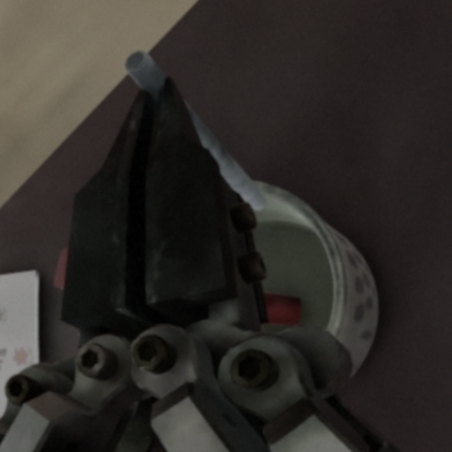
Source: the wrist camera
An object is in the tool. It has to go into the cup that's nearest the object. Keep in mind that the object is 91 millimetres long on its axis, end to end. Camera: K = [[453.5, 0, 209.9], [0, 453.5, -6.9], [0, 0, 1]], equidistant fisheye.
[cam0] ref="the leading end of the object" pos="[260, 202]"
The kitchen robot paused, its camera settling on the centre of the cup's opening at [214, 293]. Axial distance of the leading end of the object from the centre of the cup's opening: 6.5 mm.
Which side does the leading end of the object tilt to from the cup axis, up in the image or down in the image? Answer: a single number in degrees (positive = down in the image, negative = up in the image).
2
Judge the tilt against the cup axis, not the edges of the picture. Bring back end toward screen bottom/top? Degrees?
Toward screen bottom, 2°
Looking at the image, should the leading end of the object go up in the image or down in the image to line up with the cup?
Down
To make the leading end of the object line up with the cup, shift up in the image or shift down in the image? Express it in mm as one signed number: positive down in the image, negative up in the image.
32.6
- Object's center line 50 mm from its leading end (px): [206, 144]
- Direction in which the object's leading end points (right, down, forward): [0.39, 0.69, 0.61]
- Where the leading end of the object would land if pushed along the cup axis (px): [265, 208]
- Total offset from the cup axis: 38.9 mm
